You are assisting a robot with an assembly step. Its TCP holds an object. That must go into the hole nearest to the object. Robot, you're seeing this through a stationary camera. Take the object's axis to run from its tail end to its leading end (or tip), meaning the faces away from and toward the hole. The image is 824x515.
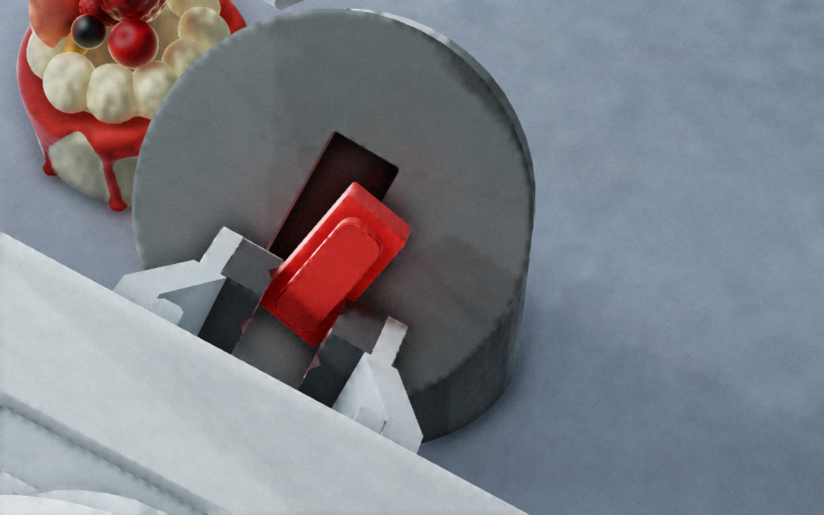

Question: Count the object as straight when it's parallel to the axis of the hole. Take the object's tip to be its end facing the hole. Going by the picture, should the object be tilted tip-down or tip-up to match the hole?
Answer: tip-down

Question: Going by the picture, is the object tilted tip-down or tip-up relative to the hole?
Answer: tip-up

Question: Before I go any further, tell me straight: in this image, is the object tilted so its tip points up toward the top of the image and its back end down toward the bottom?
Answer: Yes

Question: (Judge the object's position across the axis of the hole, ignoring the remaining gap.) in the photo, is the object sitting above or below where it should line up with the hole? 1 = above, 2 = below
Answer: 2

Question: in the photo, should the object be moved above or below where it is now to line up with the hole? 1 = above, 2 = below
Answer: 1

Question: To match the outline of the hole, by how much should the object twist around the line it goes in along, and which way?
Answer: Anticlockwise, 10.7°.

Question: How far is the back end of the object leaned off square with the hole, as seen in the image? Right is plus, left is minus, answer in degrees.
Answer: -1.5°

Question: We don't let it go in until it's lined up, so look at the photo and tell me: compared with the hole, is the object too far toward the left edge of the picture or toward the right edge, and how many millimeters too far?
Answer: Toward the right edge, 2 mm

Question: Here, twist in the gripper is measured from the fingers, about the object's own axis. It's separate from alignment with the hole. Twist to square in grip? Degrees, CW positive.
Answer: -11.6°
